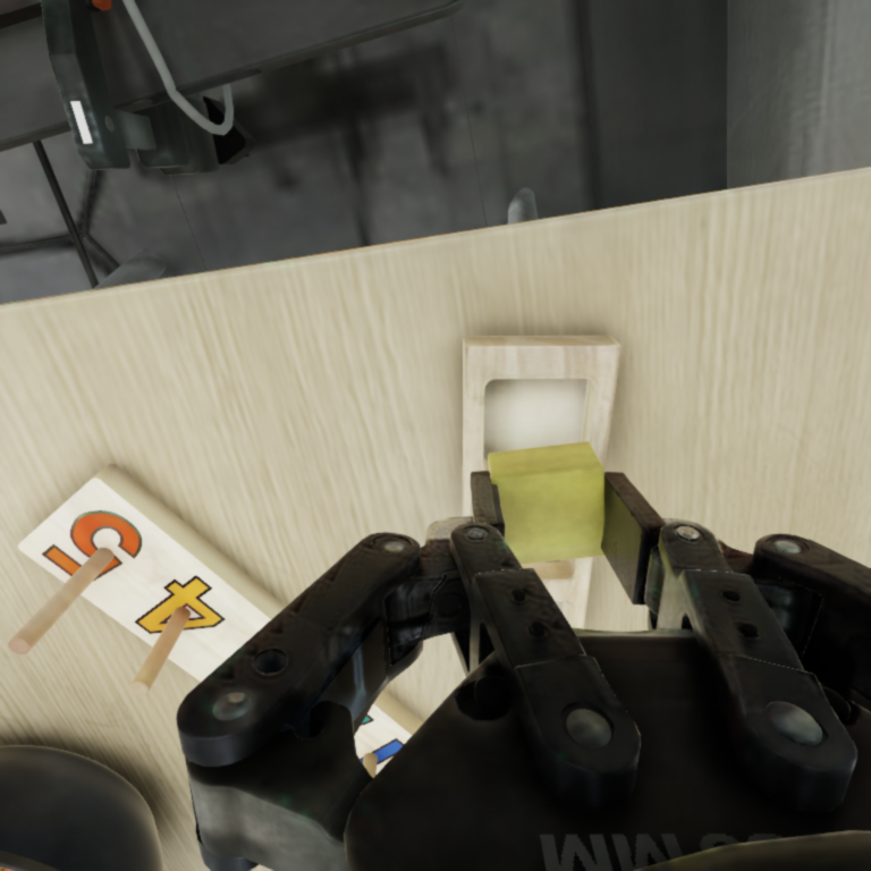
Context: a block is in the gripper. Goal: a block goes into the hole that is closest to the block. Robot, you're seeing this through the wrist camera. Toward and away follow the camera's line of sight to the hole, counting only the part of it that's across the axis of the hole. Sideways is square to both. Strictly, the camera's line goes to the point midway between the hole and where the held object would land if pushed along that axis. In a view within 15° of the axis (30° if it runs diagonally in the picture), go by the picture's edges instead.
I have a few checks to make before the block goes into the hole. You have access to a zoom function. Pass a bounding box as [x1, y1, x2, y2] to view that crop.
[390, 330, 630, 570]
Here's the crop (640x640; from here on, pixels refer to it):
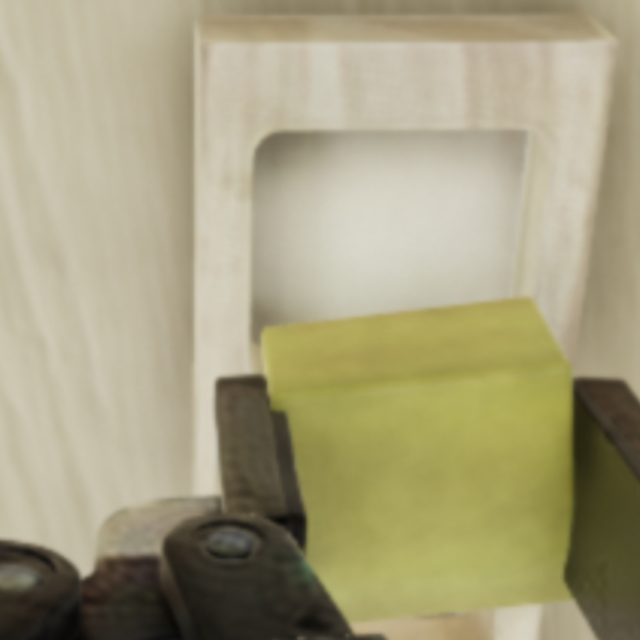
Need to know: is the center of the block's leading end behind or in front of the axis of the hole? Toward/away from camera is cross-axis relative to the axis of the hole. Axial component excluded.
Behind
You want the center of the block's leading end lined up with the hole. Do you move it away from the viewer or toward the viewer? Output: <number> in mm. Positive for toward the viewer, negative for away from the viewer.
3.3
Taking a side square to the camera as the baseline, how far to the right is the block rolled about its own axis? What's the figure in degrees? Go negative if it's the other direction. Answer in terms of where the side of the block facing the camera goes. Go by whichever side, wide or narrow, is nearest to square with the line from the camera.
11.2
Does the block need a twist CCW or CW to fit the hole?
It needs a 7.9° twist CW.
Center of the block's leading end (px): [403, 423]
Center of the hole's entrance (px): [393, 263]
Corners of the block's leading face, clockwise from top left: [258, 324], [534, 291], [540, 516], [283, 544]
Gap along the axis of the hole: 34.4 mm
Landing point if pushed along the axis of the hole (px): [359, 298]
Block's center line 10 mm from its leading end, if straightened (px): [419, 468]
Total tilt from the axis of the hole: 1.1 deg
